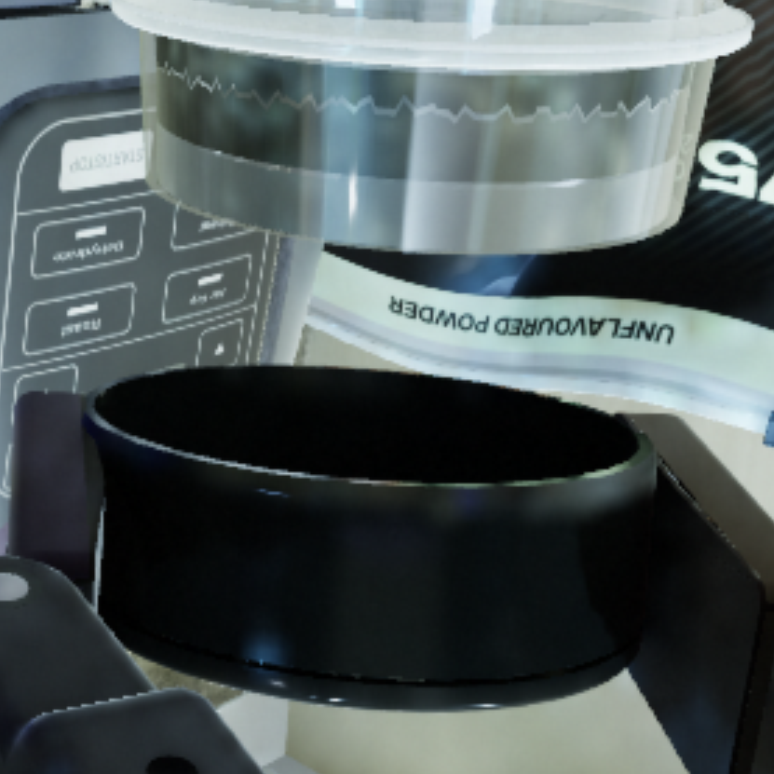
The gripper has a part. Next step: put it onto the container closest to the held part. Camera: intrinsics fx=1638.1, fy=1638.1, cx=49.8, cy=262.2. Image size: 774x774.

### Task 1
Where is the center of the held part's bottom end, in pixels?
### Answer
[358, 415]
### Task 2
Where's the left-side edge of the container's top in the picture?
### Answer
[144, 167]
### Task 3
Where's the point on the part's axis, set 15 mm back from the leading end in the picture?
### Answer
[349, 565]
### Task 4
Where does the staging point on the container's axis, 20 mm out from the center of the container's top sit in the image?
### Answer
[388, 386]
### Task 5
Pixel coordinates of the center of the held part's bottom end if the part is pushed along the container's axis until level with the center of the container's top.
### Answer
[376, 183]
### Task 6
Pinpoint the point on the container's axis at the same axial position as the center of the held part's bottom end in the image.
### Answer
[386, 416]
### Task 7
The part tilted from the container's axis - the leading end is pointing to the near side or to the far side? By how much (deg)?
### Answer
far side, 9.1 deg
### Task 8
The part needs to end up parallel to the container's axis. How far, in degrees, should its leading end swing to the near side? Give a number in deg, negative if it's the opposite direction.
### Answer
9.1
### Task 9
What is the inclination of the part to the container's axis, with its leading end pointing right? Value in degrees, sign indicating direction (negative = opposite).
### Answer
-0.9
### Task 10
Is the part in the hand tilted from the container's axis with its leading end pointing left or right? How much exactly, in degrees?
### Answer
left, 0.9 deg
